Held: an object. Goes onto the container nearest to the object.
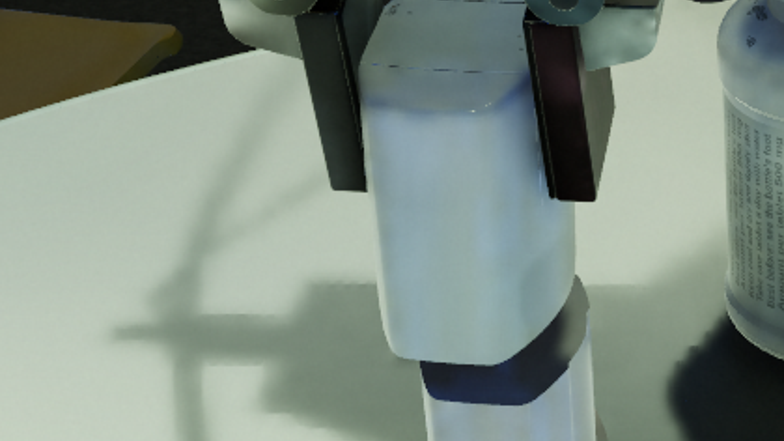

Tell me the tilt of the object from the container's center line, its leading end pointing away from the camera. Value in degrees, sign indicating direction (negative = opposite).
2

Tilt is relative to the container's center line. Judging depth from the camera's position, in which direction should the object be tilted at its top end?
Away from the camera's position

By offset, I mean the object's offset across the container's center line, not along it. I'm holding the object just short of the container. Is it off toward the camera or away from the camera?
It's off away from the camera.

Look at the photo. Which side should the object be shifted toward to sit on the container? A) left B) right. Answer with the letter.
B

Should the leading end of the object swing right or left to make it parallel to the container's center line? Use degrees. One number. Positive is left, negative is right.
0
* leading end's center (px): (479, 282)
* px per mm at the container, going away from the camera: 3.4
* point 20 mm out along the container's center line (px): (496, 222)
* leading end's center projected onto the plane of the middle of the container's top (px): (482, 318)
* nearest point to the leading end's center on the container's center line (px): (502, 296)
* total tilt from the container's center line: 2 degrees
